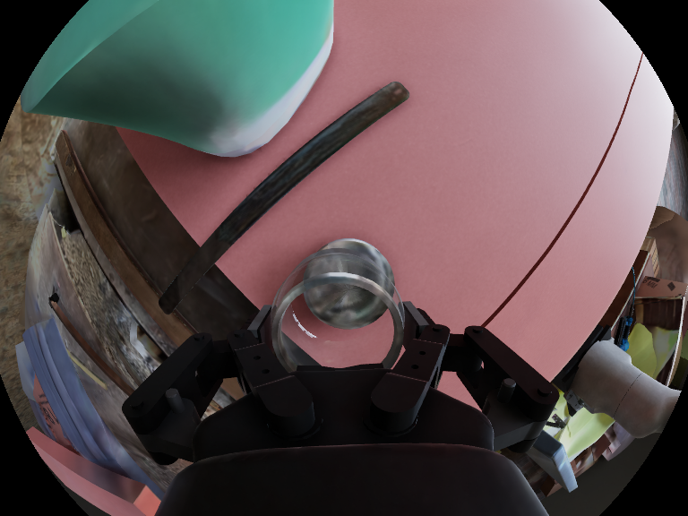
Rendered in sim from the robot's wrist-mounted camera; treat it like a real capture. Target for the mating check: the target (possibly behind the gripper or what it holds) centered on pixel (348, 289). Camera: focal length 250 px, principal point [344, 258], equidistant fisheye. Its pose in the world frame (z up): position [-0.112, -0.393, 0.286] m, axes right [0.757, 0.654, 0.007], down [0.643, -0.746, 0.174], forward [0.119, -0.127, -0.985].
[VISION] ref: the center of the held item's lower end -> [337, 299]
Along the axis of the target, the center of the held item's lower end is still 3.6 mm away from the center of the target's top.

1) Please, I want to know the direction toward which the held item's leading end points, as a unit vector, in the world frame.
[0.00, -0.02, -1.00]
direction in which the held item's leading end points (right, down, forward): [-0.02, -0.16, 0.99]
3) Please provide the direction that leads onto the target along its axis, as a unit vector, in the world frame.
[0.00, 0.00, -1.00]
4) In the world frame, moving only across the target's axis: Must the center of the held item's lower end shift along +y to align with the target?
yes
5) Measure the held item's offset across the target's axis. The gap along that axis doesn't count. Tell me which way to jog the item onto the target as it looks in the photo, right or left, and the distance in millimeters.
Right, 8 millimeters
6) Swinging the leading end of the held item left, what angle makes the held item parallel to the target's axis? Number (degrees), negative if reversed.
-1
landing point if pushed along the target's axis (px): [337, 298]
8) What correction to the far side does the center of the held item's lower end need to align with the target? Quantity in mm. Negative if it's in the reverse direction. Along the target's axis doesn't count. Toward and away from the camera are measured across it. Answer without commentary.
-7
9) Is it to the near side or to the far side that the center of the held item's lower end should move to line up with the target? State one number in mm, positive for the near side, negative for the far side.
7
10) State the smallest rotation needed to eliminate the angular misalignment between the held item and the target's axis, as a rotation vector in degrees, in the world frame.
[1, 0, 0]
